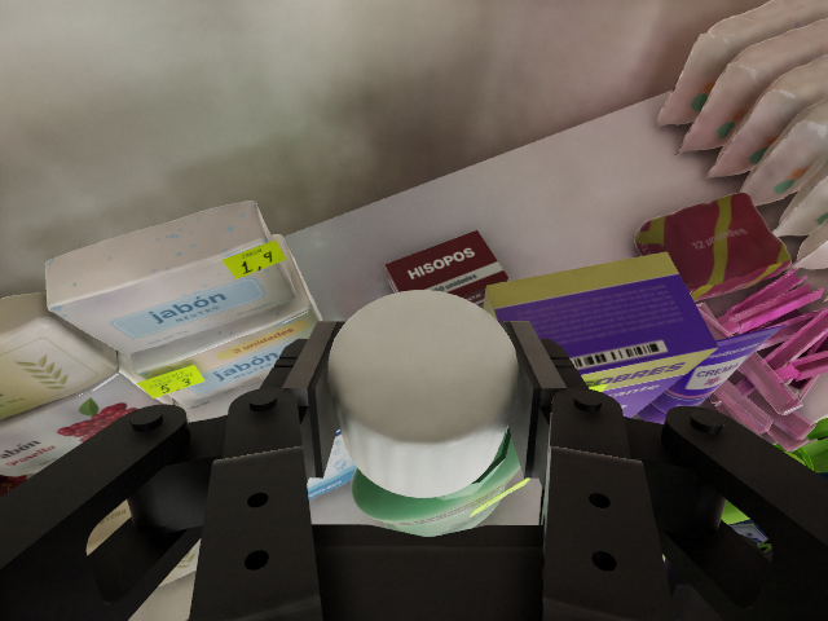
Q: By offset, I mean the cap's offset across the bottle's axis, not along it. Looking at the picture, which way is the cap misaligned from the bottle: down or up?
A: Down
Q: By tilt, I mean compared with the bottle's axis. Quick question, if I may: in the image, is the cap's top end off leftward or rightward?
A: It is off 2.1° rightward.
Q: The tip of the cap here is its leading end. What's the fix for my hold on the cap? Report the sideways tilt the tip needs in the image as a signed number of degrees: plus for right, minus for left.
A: 2.1°
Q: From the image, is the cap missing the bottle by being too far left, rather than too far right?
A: Yes
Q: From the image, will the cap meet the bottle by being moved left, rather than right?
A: No
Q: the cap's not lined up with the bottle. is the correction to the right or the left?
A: to the right
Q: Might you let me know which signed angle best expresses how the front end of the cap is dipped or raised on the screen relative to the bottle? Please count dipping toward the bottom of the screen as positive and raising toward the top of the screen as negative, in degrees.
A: +9.4°
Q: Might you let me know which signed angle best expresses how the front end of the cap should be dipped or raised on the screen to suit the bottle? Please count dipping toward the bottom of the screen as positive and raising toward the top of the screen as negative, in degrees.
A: -9.4°
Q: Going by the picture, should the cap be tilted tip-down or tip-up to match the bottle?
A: tip-up
